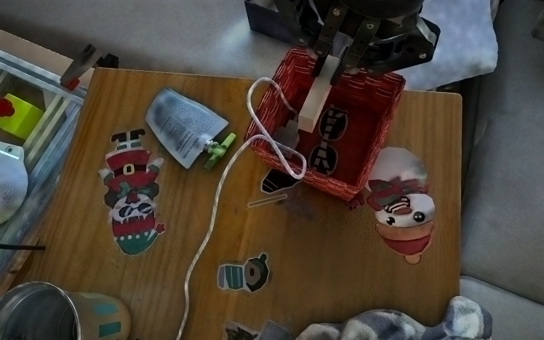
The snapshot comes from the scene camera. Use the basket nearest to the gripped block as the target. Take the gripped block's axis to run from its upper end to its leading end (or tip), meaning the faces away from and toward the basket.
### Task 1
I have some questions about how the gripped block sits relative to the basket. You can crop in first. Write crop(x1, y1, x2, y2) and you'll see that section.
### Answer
crop(170, 0, 440, 270)
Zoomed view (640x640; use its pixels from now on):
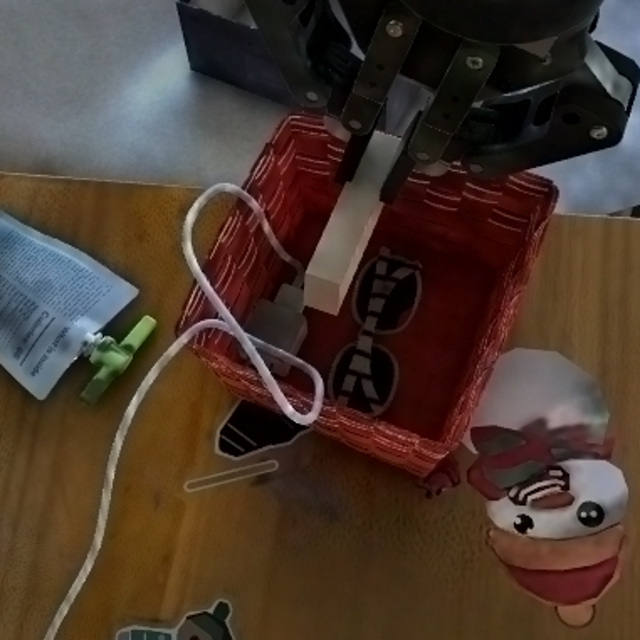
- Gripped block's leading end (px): (351, 238)
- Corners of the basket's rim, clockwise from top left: (290, 111), (555, 196), (451, 451), (175, 341)
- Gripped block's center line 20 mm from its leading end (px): (354, 210)
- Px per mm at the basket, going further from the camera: 2.1
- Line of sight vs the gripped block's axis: 33.6 degrees
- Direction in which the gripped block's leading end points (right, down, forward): [0.04, 0.39, 0.92]
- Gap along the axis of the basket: 16 mm
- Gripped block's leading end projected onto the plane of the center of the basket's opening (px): (351, 255)
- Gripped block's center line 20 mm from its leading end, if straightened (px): (350, 215)

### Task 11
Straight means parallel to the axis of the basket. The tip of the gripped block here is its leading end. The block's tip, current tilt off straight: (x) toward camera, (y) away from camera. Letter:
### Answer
x

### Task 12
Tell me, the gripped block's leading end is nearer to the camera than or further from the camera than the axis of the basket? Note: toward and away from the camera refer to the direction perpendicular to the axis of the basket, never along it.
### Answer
Further

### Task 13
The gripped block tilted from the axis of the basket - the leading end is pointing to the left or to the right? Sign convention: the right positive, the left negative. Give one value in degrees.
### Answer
-4.8
